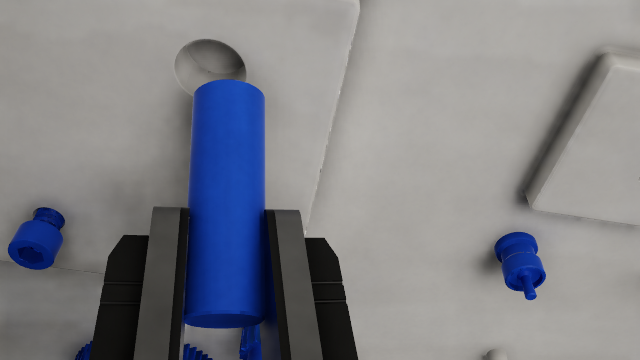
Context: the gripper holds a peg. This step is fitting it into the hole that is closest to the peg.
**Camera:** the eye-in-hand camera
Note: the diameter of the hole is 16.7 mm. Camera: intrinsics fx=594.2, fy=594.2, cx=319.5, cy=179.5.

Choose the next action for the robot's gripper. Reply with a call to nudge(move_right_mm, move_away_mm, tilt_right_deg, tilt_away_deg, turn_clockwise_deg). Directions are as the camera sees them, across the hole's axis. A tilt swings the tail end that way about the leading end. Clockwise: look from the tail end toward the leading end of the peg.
nudge(-5.7, 2.5, -11, -23, 0)
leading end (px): (229, 97)
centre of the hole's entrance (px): (210, 72)
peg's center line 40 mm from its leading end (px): (225, 274)
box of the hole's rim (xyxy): [175, 40, 245, 102]
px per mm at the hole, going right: 4.3
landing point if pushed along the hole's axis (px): (236, 70)
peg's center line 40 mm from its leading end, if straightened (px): (198, 226)
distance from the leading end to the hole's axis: 0.62 cm
